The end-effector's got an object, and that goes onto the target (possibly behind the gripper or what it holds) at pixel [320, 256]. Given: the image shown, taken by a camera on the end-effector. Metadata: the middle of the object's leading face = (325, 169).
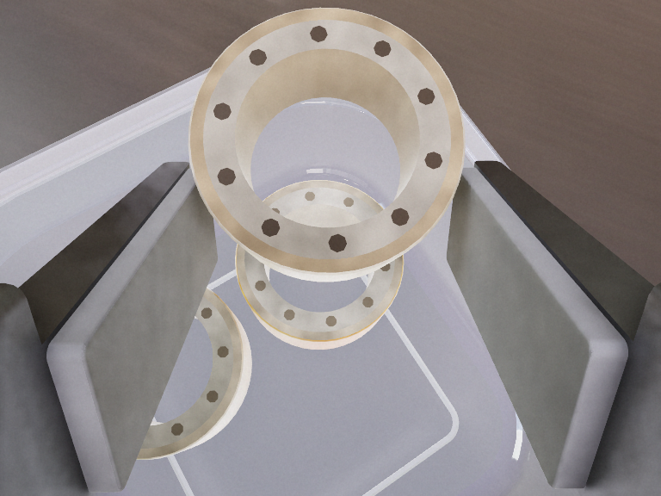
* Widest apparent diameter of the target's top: 170 px
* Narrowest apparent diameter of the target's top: 162 px
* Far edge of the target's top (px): (325, 178)
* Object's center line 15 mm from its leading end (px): (327, 142)
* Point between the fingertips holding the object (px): (331, 214)
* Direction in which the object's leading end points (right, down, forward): [-0.03, 0.12, 0.99]
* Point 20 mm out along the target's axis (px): (322, 228)
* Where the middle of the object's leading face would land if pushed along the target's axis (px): (321, 230)
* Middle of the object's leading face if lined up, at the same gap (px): (323, 203)

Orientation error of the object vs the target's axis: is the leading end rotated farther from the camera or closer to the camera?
Farther

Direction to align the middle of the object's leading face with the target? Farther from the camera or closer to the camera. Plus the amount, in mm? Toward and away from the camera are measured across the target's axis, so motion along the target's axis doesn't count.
Closer, 7 mm

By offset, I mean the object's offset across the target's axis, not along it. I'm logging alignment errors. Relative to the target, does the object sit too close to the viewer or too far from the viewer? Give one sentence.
It sits too far from the viewer.
